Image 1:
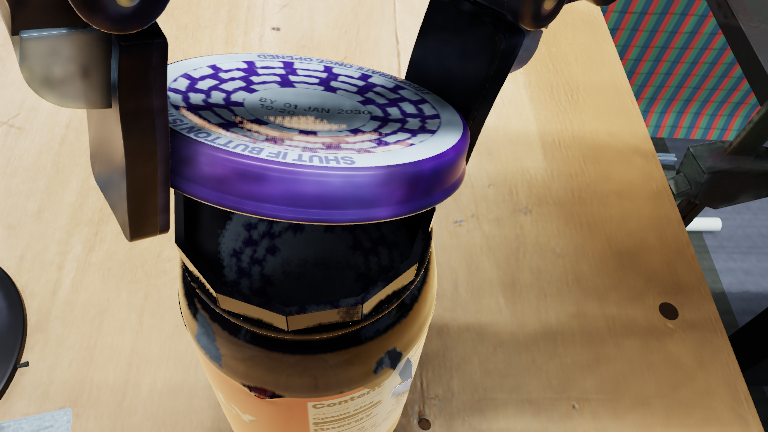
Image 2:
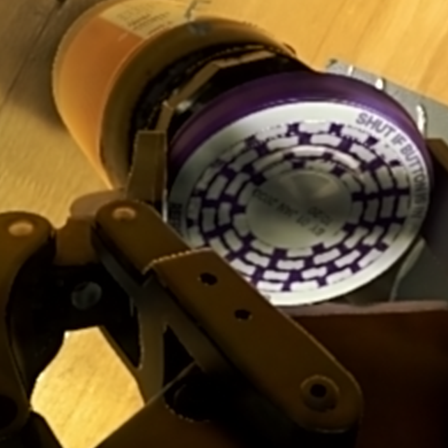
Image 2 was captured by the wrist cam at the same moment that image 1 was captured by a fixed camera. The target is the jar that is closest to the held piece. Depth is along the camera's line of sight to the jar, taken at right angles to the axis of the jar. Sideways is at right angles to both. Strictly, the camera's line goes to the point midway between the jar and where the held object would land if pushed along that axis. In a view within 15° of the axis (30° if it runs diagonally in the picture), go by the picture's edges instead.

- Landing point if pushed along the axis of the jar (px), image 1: (307, 197)
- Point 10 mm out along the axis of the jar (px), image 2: (278, 180)
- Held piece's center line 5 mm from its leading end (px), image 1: (307, 119)
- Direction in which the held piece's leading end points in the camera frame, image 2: [-0.01, -0.55, 0.83]
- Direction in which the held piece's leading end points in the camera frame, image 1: [-0.15, 0.86, 0.48]

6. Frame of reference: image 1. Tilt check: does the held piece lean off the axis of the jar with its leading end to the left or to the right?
Left
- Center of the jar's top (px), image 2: (260, 167)
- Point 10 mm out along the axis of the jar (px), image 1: (304, 169)
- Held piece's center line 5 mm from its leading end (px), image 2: (297, 204)
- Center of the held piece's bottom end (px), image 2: (294, 190)

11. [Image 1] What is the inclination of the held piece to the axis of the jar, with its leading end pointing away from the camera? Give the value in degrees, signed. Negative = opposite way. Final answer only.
-24.9

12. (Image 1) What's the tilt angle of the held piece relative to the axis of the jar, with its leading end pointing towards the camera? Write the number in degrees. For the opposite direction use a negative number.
24.9

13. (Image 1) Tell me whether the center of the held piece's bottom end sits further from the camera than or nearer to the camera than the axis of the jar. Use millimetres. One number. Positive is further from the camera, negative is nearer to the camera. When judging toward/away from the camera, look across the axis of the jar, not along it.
-0.2
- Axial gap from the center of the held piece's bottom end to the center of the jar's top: 19.1 mm
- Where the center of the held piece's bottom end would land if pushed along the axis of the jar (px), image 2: (260, 166)
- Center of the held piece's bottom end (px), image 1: (304, 142)
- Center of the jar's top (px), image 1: (306, 196)
